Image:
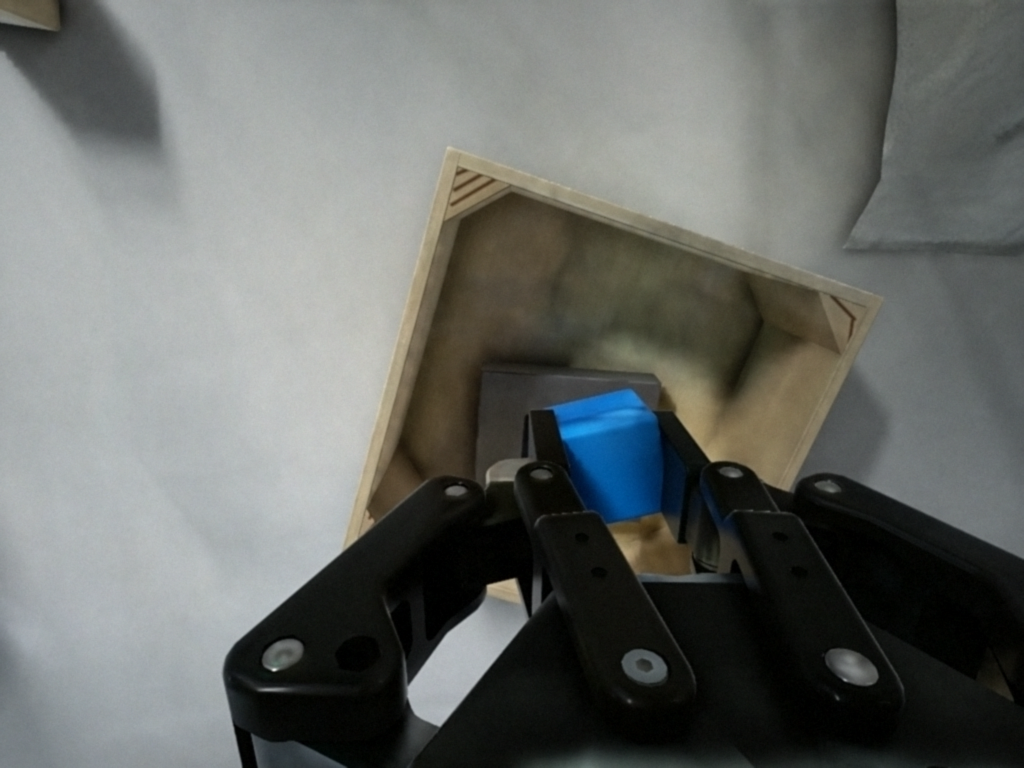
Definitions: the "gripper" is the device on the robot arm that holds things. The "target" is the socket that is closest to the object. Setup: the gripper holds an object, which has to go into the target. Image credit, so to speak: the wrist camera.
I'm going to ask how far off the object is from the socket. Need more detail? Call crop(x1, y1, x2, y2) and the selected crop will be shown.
crop(430, 230, 720, 520)
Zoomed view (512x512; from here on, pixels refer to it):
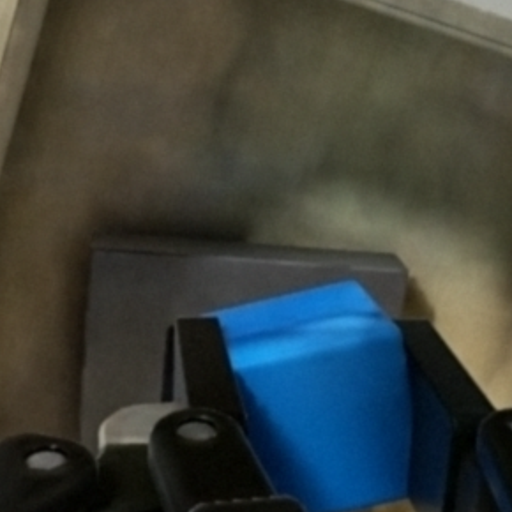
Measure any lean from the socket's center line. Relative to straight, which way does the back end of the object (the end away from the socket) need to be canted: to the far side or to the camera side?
Far side
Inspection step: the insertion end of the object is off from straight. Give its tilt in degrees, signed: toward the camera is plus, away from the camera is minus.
-2.1°
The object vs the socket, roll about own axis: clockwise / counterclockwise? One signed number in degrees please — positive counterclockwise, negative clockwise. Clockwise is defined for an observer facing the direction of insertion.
+17.3
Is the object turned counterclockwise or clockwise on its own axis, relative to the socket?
counterclockwise
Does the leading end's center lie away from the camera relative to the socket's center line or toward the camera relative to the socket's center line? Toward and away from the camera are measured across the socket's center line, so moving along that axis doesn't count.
toward
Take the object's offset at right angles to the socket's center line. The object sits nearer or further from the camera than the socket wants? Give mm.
Nearer, 19.0 mm.
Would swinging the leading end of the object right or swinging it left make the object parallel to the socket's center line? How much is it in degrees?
right, 2.3 degrees
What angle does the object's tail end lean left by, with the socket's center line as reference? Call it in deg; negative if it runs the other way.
-2.3
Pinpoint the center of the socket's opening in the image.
[230, 389]
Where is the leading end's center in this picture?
[288, 370]
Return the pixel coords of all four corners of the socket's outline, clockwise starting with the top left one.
[167, 324], [305, 333], [290, 452], [157, 443]
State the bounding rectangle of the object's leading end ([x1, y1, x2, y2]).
[190, 277, 383, 459]
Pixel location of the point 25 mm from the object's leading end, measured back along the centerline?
[315, 424]
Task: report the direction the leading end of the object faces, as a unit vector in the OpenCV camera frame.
[-0.03, -0.24, 0.97]
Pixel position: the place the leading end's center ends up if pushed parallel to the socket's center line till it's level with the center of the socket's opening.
[262, 297]
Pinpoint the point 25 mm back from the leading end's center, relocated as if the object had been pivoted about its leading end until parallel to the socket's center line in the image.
[310, 431]
